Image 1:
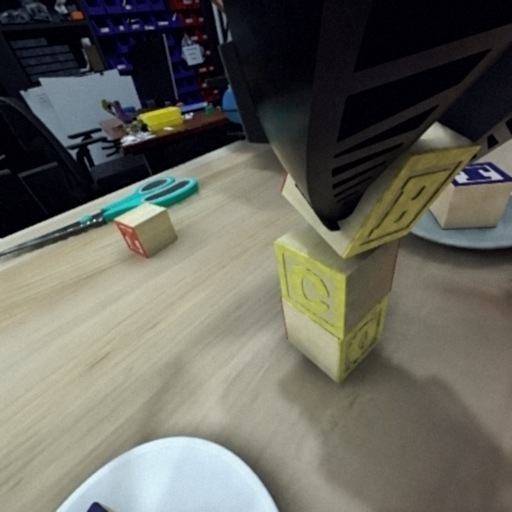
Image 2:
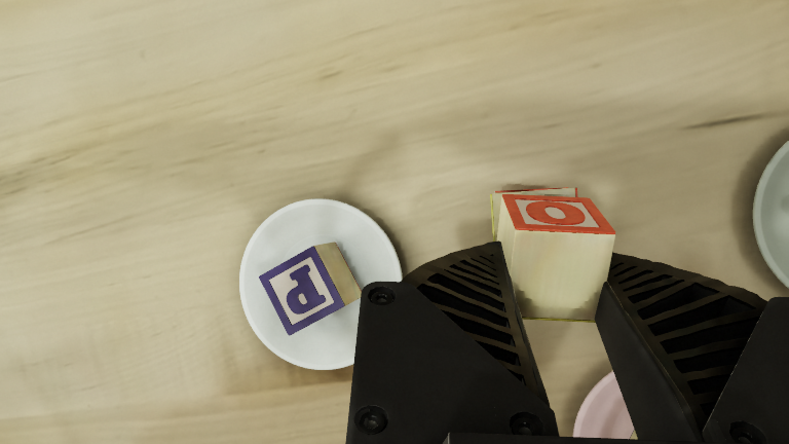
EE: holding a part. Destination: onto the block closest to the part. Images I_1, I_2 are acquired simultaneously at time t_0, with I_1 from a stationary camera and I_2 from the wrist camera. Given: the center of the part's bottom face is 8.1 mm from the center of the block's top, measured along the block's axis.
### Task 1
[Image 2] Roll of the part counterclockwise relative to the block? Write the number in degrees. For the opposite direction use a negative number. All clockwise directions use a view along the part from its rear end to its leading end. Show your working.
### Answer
Across its leading end, its midline runs from [497, 235] to [582, 239]
Matched to the block, that would run from [497, 241] to [583, 233]
So it's rolled about 9° clockwise
=> -9
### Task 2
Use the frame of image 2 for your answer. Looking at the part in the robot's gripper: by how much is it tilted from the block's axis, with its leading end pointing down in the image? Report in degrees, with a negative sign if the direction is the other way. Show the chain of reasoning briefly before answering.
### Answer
Leading end at [539, 237]
20 mm back along its center line: [552, 263]
If it were straight, that would be at [540, 240]
The difference has a component of 23.2 px down in the image
At about 3.24 px/mm, that's 23.2 / 3.24 = 7.2 mm
Its rear end leans asin(7.2 / 20) = 21° that way, so its leading end points up in the image
=> -21
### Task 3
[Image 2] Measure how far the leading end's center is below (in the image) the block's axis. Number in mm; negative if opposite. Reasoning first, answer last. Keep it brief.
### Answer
Leading end at [539, 237], block at [536, 231]
Gap along the axis ≈ 8.1 mm
Pushed straight on, it lands at [539, 236]
Its miss has a component of 4.8 px down in the image
Scale that way ≈ 2.84 px/mm
Offset = 4.8 / 2.84 = 1.7 mm
=> 1.7
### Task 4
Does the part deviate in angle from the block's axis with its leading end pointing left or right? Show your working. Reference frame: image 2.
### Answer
Leading end at [539, 237]
20 mm back along its center line: [552, 263]
If it were straight, that would be at [540, 240]
The difference has a component of 11.7 px right
At about 3.34 px/mm, that's 11.7 / 3.34 = 3.5 mm
Its rear end leans asin(3.5 / 20) = 10° that way, so its leading end points left
=> Left
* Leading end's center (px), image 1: [342, 213]
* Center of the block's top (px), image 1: [335, 234]
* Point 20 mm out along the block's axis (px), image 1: [336, 176]
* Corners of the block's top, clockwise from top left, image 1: [274, 240], [329, 206], [401, 228], [345, 275]
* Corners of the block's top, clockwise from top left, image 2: [490, 194], [577, 187], [582, 269], [496, 273]
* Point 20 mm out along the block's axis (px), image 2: [536, 233]
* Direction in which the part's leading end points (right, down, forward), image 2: [0.03, -0.38, 0.92]
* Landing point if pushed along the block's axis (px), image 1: [342, 234]
